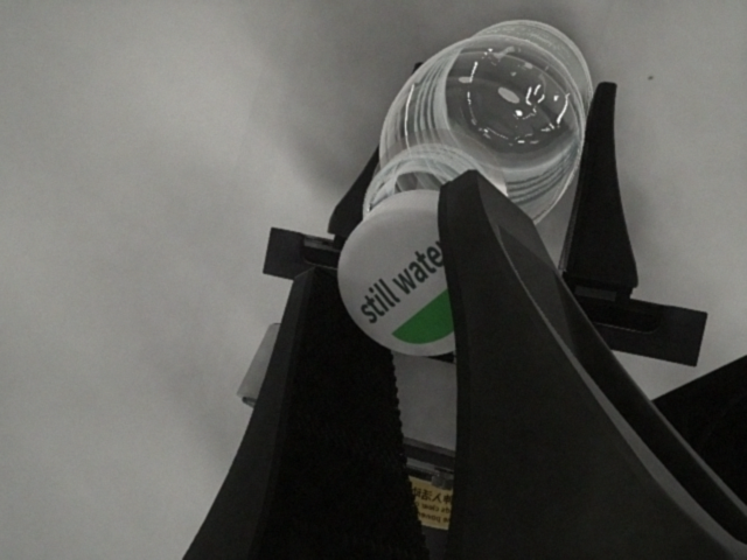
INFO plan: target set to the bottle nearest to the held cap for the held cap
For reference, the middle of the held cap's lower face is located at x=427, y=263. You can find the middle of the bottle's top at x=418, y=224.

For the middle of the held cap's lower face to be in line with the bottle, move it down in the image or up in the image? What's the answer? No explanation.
Up
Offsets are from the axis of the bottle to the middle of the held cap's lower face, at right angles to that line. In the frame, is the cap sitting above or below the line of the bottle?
Below
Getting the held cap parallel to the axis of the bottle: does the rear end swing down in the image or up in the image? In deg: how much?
Up, 1°
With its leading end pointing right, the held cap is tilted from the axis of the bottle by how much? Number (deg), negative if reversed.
0
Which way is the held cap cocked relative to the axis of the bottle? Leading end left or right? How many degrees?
0°
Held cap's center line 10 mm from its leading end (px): x=414, y=283
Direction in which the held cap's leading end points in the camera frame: [0.31, -0.41, 0.86]
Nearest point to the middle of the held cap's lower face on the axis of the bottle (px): x=413, y=231
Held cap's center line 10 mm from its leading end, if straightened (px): x=414, y=282
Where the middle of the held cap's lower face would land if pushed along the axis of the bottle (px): x=431, y=255
